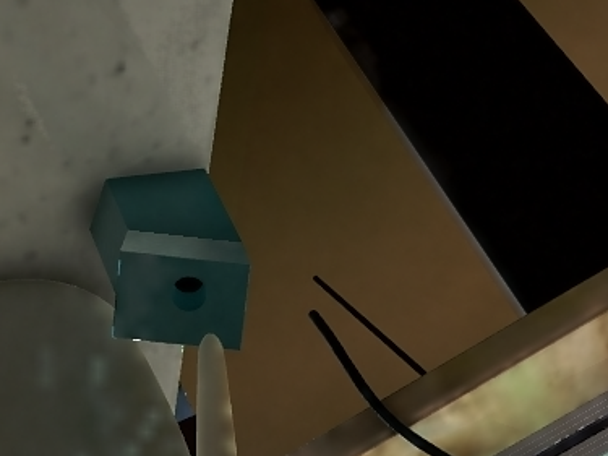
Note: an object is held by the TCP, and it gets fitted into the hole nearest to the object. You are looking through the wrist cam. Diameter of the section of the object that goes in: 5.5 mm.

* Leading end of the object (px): [210, 338]
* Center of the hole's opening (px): [188, 294]
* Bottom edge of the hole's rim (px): [189, 311]
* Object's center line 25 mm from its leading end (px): [211, 359]
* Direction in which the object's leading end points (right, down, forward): [-0.05, -0.18, 0.98]
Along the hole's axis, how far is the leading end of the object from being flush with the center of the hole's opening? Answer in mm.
Can't tell exactly from nearly end-on: roughly 7 to 41 mm. A look from the side would help.
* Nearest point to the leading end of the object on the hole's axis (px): [189, 305]
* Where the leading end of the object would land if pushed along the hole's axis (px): [208, 325]
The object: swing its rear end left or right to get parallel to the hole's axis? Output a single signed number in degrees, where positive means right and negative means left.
0
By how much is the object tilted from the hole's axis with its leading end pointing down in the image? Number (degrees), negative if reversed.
0
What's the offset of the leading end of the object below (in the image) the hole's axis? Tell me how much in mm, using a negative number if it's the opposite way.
7.3
